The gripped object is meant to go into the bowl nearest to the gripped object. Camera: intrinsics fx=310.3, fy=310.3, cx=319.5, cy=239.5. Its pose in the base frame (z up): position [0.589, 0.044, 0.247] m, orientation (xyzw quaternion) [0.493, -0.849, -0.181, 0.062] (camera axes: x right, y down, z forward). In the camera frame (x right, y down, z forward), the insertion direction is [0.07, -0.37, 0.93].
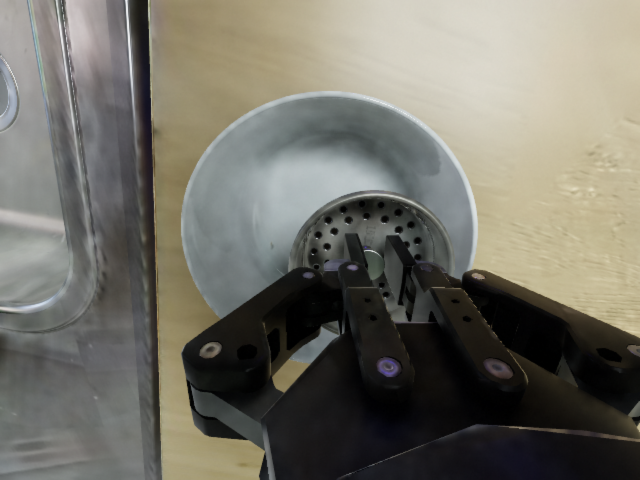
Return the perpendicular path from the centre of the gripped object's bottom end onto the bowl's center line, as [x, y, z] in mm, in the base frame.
[7.6, 23.1, 0.0]

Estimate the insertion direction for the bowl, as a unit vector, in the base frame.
[0.00, 0.00, -1.00]

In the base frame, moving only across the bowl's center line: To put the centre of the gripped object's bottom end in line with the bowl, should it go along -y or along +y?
+y

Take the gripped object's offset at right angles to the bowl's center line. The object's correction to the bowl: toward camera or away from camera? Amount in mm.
Away from camera, 4.5 mm.

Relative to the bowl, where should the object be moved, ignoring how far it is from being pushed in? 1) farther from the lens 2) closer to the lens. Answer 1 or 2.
1

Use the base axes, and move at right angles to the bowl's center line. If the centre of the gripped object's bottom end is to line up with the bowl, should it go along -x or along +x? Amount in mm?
7.6 mm +x

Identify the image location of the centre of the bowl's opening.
(324, 251)

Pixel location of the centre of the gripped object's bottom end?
(365, 253)

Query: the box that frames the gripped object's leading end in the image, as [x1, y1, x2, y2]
[307, 196, 424, 303]

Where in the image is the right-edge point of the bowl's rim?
(472, 251)

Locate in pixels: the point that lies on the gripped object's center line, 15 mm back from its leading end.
(368, 265)

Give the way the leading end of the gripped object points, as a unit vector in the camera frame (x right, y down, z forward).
[0.04, -0.37, 0.93]

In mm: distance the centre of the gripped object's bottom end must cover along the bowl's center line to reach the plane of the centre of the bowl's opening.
13.3 mm

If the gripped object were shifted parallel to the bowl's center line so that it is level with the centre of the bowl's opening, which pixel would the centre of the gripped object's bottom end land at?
(364, 244)
